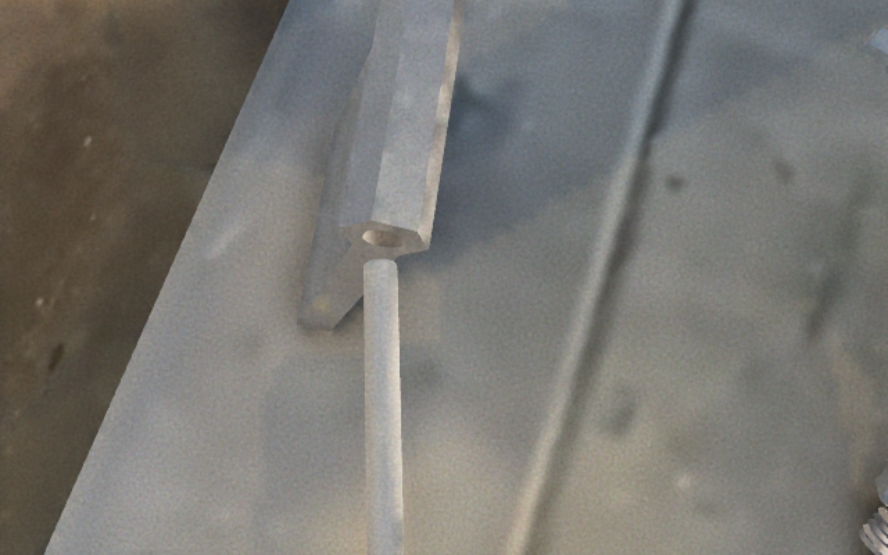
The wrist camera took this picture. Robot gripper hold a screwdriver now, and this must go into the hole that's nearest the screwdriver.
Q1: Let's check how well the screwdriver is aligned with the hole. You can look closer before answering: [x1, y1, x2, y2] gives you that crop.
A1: [150, 130, 570, 550]
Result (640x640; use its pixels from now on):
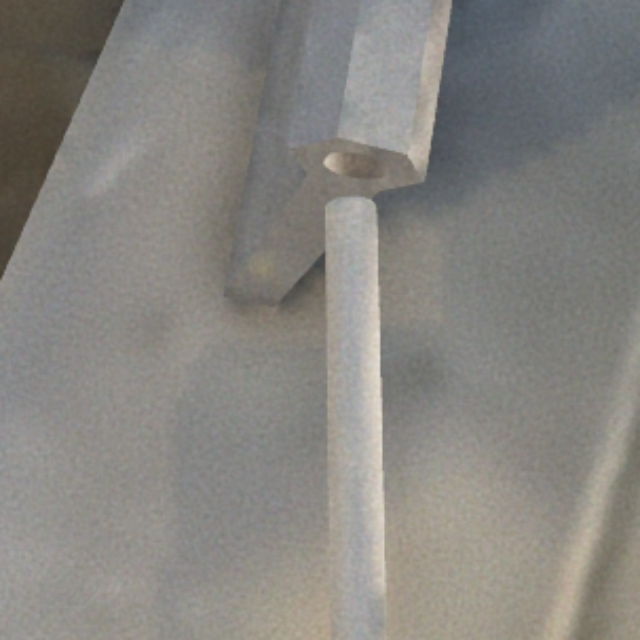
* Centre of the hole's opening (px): (356, 165)
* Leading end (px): (350, 203)
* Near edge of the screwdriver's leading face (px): (352, 193)
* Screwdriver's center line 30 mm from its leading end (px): (358, 560)
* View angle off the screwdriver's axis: 69.1 degrees
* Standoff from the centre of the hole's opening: 7.7 mm
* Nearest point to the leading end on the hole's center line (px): (343, 242)
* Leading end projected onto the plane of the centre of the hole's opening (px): (364, 120)
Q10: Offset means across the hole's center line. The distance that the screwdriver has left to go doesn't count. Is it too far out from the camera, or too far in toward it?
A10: Too far in toward the camera, 11.2 mm.
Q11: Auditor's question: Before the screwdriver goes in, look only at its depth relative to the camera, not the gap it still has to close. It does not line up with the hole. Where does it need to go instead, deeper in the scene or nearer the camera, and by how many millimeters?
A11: Deeper in the scene, 11.2 mm
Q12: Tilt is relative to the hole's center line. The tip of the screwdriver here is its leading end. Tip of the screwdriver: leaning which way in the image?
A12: Left
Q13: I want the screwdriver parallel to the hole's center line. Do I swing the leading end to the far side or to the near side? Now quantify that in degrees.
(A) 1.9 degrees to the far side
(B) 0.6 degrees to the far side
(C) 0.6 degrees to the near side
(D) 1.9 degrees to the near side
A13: D
